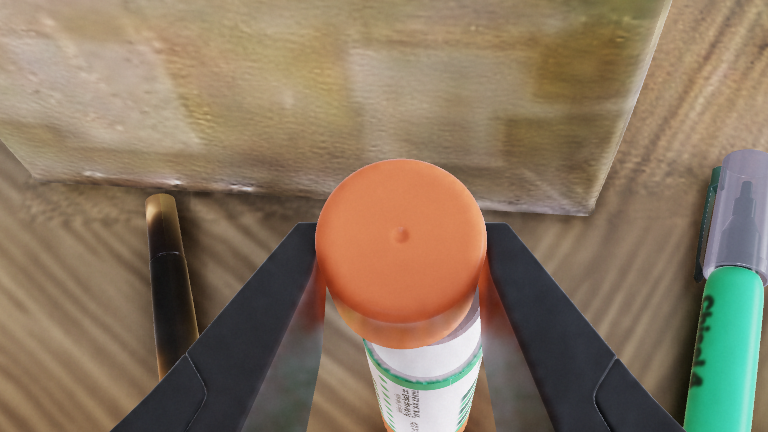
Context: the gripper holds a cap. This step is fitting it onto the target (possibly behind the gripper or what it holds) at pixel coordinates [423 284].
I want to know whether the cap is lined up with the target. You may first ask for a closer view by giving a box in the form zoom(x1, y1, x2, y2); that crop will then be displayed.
zoom(290, 130, 590, 430)
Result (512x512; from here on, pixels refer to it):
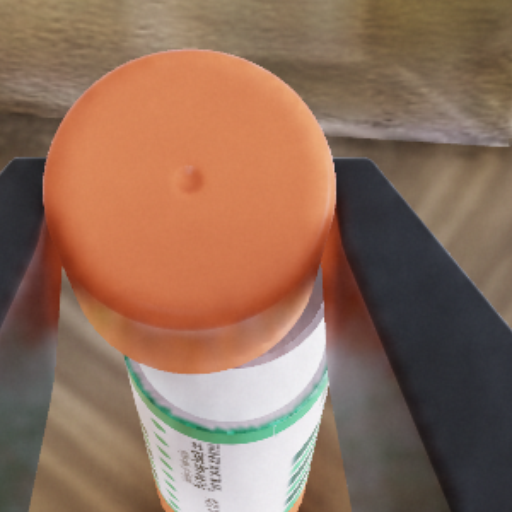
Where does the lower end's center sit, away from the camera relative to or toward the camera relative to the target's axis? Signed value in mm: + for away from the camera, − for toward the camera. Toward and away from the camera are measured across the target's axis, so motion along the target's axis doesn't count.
0.5
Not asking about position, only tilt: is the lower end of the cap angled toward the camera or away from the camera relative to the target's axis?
away
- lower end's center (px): (192, 249)
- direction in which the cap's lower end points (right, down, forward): [0.04, 0.34, 0.94]
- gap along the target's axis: 3.0 mm
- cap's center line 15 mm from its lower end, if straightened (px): (187, 185)
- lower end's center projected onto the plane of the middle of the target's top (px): (193, 260)
